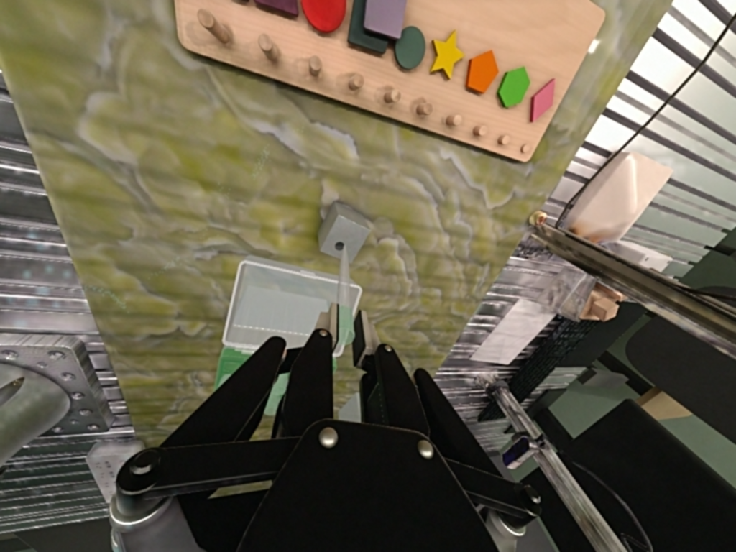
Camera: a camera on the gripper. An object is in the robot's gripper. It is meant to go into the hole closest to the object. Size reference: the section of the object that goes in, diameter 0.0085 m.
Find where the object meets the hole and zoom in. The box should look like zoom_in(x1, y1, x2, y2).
zoom_in(290, 200, 390, 300)
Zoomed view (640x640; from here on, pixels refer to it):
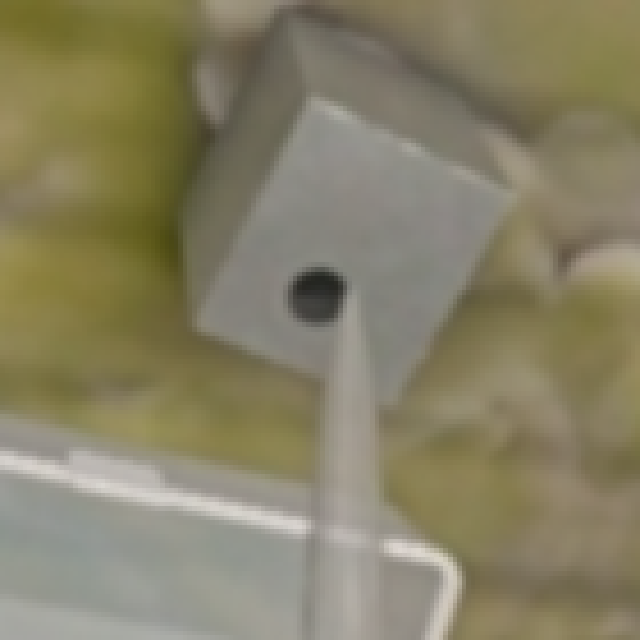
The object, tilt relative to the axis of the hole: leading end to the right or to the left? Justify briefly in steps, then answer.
Leading end at (351, 292)
50 mm back along its center line: (348, 416)
If it were straight, that would be at (392, 429)
The difference has a component of 38.6 px to the left
At about 6.34 px/mm, that's 38.6 / 6.34 = 6.1 mm
Its tail end leans asin(6.1 / 50) = 7° that way, so its leading end points to the right
Answer: Right
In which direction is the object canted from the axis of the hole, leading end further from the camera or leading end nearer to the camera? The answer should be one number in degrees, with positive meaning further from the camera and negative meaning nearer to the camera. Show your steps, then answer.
If it were straight, the object would be seen about 27° from end-on
It's seen about 23° from end-on
Its tail end leans 27 - 23 = 4° nearer to the camera, so its leading end points further from the camera
Answer: 4
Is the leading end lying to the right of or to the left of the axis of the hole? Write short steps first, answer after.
Leading end at (351, 292), hole at (318, 297)
Gap along the axis ≈ 1.3 mm
Pushed straight in, it lands at (350, 288)
Its miss has a component of 33.0 px to the right
Scale that way ≈ 5.4 px/mm
Offset = 33.0 / 5.4 = 6.1 mm
Answer: Right
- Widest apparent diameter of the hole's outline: 63 px
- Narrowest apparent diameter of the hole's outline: 57 px
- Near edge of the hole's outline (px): (310, 269)
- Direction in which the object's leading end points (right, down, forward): [-0.08, -0.50, 0.86]
